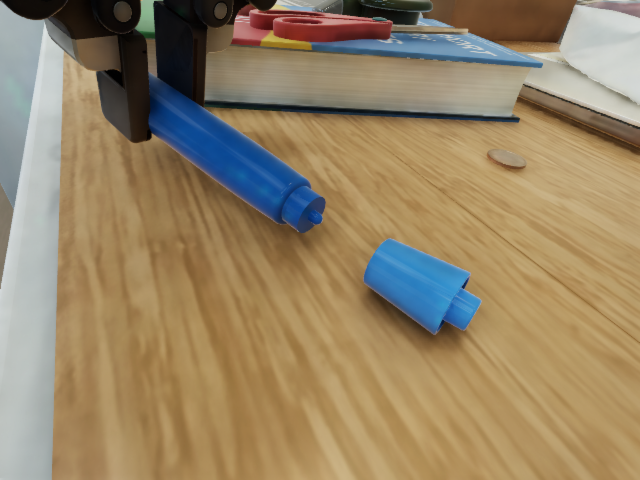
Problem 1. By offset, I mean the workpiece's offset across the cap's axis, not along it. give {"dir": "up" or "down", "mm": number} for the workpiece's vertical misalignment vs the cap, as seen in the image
{"dir": "up", "mm": 1.7}
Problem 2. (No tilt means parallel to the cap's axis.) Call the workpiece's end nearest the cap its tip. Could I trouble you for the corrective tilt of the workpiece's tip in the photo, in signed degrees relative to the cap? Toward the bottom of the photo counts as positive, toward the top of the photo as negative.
-5°
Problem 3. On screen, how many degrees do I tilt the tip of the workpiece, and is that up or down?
5°, up
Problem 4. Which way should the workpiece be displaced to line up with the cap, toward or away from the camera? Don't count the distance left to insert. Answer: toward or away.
away
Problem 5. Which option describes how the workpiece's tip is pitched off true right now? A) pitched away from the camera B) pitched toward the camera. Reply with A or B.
A
